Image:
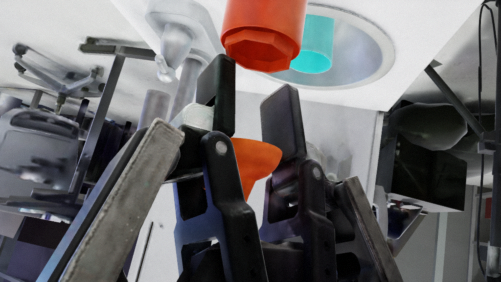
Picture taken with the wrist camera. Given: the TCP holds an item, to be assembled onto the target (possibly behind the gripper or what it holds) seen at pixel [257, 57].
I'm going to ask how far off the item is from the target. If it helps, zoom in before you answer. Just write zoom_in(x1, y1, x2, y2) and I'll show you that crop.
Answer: zoom_in(110, 10, 320, 220)
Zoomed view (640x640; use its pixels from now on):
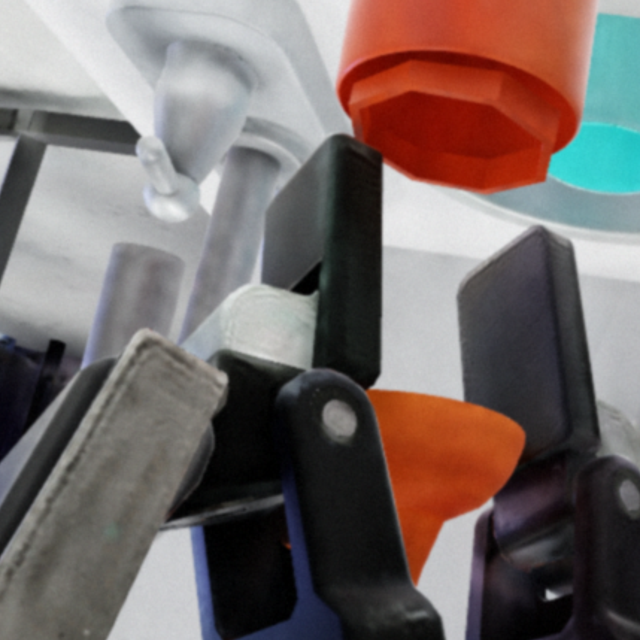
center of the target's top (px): [450, 144]
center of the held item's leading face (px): [401, 424]
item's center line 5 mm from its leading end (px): [397, 458]
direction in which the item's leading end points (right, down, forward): [0.11, -0.95, 0.31]
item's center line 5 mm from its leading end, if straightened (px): [394, 458]
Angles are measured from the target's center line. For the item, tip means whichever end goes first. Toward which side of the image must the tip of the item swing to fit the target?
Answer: Right
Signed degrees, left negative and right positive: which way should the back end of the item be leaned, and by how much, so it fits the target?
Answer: -5°
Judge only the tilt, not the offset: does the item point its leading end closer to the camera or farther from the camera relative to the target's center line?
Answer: farther
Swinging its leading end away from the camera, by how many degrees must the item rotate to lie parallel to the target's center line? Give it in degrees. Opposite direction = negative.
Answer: -6
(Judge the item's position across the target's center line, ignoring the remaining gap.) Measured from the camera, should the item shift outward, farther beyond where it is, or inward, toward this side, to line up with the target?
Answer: Inward
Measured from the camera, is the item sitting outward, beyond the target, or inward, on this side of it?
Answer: Outward
